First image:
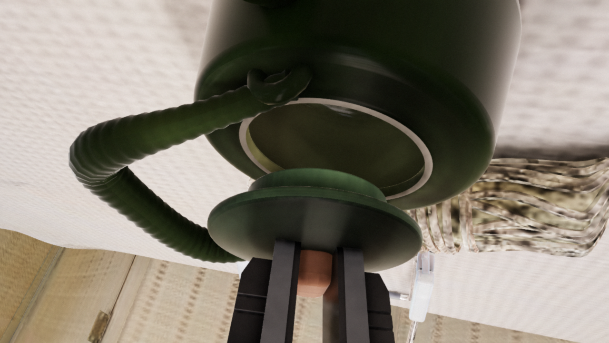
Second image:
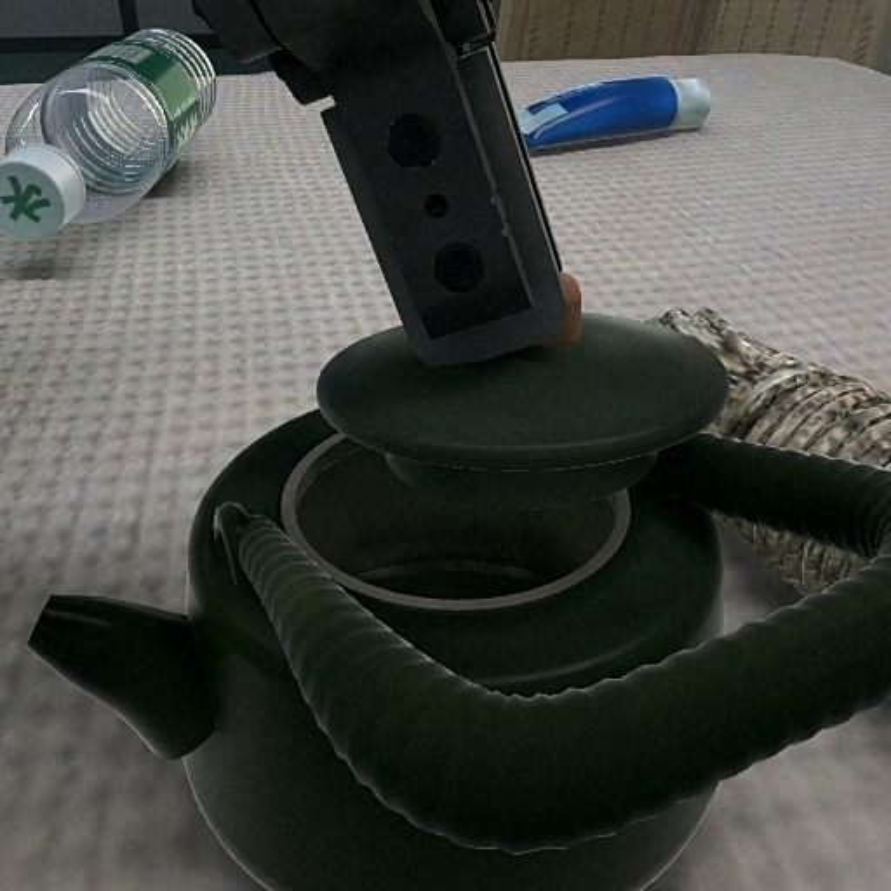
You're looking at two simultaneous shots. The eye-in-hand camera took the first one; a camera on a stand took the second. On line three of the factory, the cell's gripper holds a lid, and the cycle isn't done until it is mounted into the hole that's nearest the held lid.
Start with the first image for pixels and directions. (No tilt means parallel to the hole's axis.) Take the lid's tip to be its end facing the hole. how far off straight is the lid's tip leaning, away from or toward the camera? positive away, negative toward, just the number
+2.9°

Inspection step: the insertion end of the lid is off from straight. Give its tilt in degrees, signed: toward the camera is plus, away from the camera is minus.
-2.9°

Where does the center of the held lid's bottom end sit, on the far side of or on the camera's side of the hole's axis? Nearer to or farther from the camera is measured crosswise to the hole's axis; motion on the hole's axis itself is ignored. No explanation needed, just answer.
far side

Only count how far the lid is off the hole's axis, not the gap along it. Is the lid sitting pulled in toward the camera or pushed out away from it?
Pushed out away from the camera, 10 mm.

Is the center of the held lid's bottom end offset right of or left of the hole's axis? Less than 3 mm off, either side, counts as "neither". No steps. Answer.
neither

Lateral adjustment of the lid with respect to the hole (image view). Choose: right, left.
Right

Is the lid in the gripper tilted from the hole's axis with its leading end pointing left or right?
left

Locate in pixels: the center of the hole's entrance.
(332, 159)

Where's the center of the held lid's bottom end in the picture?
(316, 202)

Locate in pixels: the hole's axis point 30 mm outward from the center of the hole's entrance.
(310, 257)

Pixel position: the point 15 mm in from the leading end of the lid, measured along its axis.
(312, 249)

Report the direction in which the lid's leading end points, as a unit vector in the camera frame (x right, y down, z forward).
[0.08, -0.87, 0.49]

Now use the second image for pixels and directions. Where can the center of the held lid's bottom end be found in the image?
(520, 447)

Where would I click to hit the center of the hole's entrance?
(455, 492)

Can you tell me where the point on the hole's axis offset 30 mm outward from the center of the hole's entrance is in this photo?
(458, 324)

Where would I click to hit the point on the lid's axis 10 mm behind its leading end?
(519, 387)

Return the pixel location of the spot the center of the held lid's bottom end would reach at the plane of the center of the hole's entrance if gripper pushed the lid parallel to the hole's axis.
(517, 500)

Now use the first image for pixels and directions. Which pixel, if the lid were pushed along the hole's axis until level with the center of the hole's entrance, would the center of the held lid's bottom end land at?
(323, 173)

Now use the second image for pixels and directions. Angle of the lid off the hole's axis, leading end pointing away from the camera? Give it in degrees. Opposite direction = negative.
-7.5

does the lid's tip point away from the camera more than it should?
no
